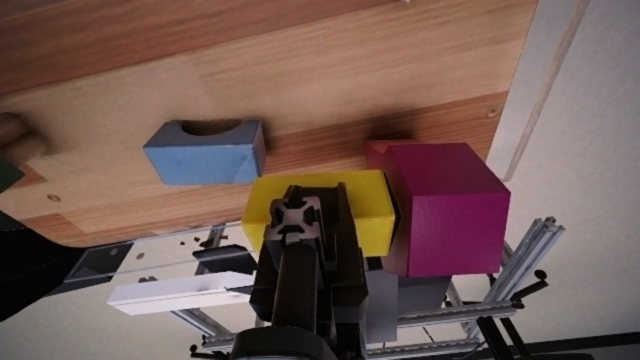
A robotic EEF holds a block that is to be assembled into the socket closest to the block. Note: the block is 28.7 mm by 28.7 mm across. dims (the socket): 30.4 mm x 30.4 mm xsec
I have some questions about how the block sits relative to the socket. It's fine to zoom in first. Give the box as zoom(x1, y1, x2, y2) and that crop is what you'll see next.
zoom(200, 70, 490, 360)
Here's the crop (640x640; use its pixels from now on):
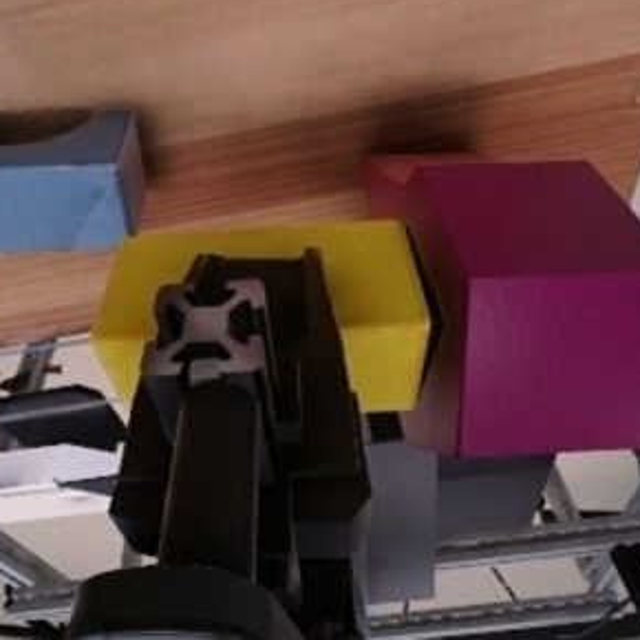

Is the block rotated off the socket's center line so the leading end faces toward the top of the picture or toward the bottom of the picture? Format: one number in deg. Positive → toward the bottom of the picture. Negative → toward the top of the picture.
-1

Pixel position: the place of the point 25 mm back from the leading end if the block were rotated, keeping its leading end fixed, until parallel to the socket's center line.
(289, 318)

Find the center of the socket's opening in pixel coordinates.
(410, 313)

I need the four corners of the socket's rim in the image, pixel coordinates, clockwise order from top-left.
(405, 220), (445, 324), (414, 408), (385, 306)

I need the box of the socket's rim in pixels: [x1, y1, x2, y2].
[385, 220, 445, 408]

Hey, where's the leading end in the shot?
(410, 313)

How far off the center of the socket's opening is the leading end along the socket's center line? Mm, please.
3.7 mm

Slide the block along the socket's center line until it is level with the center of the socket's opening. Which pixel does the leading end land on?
(428, 312)

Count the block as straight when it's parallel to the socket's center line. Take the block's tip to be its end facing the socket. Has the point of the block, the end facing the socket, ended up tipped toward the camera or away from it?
Toward the camera

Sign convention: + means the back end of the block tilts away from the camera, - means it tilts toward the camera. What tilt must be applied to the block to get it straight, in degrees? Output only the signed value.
-6

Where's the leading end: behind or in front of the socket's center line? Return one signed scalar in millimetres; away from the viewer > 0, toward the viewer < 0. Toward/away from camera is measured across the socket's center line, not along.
-12.4

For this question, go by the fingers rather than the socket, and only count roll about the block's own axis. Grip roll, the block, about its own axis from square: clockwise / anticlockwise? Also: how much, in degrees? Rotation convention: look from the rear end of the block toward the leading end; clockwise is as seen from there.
2° clockwise
